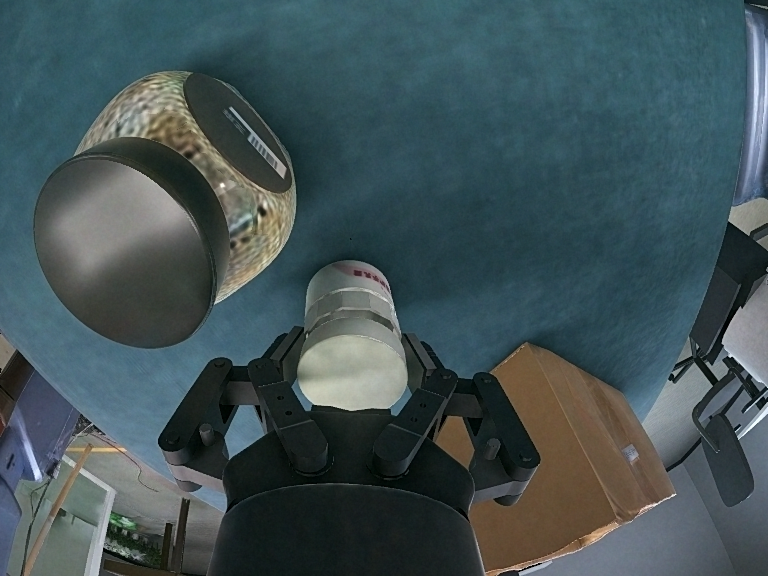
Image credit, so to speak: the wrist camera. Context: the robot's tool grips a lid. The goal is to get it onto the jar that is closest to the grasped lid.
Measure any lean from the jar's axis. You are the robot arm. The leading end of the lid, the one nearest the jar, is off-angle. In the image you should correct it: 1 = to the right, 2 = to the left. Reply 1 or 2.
2
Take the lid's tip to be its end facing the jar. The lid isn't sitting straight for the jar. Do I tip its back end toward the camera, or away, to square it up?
Away
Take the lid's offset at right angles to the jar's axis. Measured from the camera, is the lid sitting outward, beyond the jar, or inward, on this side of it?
Outward
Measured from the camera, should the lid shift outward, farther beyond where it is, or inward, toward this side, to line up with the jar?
Inward
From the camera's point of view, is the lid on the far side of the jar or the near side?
The far side
